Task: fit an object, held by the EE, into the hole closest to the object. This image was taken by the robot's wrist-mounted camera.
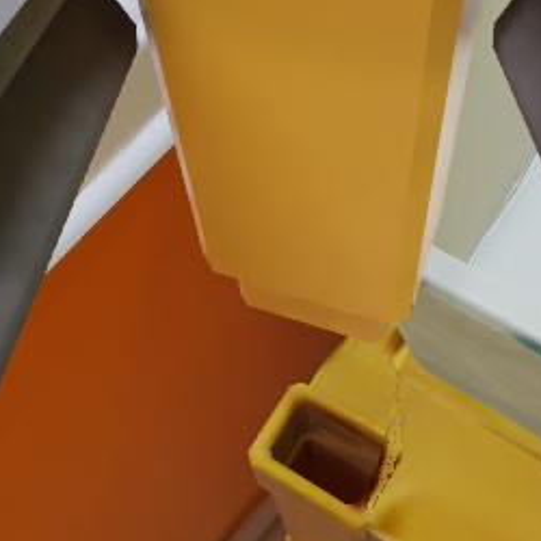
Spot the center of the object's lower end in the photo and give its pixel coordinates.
[324, 282]
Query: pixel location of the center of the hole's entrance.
[325, 453]
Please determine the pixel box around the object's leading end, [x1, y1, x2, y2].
[237, 221, 408, 346]
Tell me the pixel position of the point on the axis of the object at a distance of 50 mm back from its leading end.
[320, 141]
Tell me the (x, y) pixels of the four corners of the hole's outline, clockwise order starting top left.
[300, 399], [386, 451], [352, 509], [265, 454]
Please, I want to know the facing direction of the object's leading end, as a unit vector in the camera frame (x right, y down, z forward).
[-0.01, 0.50, 0.87]
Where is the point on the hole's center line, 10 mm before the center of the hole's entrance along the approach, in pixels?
[324, 445]
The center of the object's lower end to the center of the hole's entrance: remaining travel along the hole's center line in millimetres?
Unclear when looking along the axis: about 111 to 142 mm. A look from the side would help.
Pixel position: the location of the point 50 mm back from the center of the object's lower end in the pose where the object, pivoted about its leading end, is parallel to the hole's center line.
[312, 150]
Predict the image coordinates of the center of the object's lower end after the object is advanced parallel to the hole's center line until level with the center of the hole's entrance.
[337, 439]
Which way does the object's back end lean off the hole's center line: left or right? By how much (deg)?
right, 1°
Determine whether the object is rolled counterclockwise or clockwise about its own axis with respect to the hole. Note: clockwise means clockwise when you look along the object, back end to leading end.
counterclockwise
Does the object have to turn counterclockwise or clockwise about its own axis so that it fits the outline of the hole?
clockwise
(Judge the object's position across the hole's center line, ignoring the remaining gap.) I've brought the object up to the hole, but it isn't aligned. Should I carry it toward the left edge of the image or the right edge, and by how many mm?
The left edge, 3.1 mm
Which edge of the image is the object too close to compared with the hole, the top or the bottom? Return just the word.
top
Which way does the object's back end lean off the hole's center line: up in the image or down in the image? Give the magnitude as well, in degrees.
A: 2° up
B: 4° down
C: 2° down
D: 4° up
A
